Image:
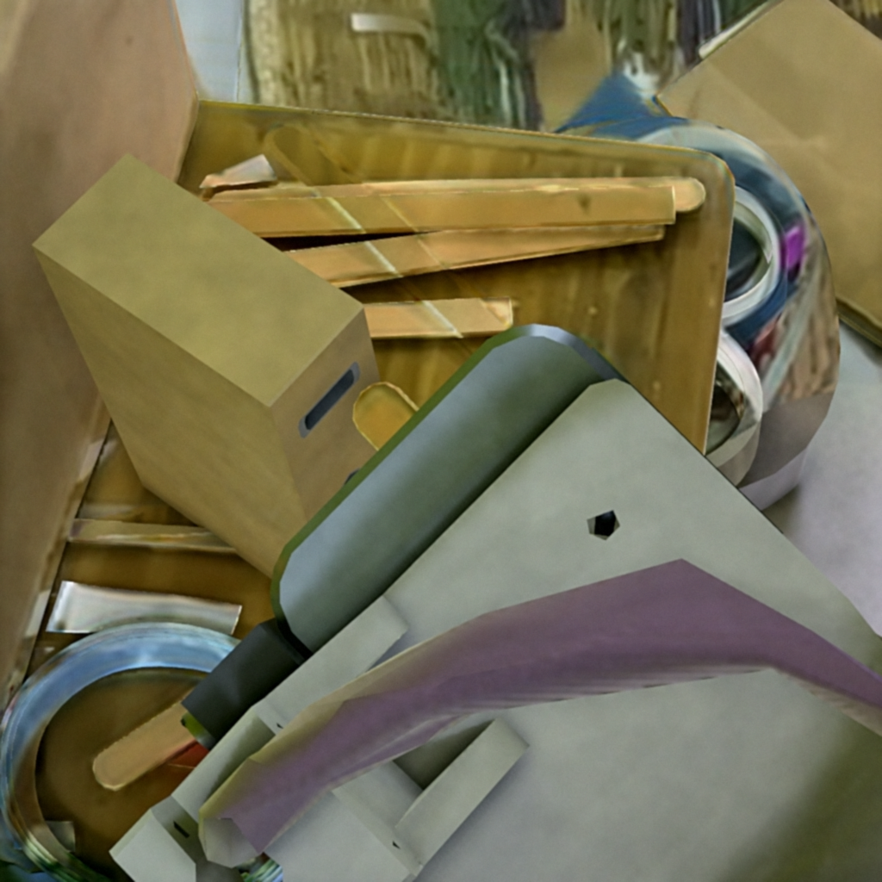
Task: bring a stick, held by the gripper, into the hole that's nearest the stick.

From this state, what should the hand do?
Swing the stick's tail end 12° up in the image, pivoting on its leading end. Turn it 26° clockwise, as seen from its tail end. Shift the stick 4.1 mm down in the image and 8.8 mm away from the camera. Then slide it straight in.
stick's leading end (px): (362, 392)
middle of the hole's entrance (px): (329, 399)
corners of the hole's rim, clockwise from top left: (351, 367), (355, 381), (307, 432), (303, 418)
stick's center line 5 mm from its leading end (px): (382, 412)
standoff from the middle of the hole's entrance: 8.4 mm
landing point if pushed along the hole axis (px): (324, 367)
